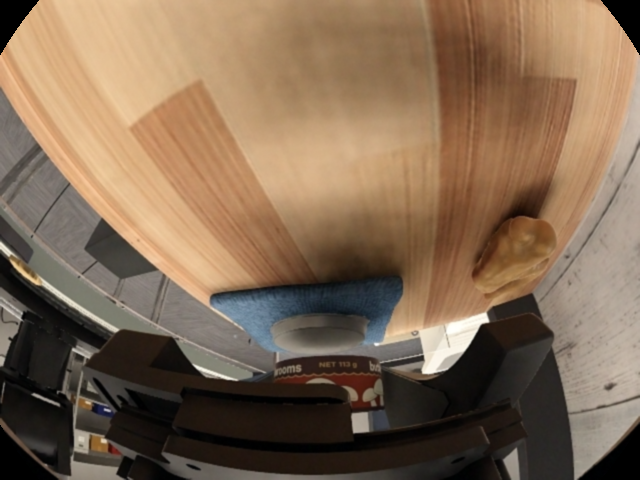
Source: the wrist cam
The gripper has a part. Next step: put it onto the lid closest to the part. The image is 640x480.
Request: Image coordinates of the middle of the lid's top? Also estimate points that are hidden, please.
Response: (319, 343)
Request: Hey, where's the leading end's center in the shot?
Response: (327, 367)
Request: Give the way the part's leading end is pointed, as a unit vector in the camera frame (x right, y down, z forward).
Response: [-0.02, -0.77, 0.64]
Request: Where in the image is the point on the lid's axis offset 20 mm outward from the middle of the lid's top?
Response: (320, 371)
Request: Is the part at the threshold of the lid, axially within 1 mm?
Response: No
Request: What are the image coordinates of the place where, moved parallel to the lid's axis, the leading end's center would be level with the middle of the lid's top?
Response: (326, 339)
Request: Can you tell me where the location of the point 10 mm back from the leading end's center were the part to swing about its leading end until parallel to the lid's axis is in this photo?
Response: (328, 382)
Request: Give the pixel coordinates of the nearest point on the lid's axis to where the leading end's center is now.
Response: (320, 369)
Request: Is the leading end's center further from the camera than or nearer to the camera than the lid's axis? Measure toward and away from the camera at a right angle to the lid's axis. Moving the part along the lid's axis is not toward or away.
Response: Nearer
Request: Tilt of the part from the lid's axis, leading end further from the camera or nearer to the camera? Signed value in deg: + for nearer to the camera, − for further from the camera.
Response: 0
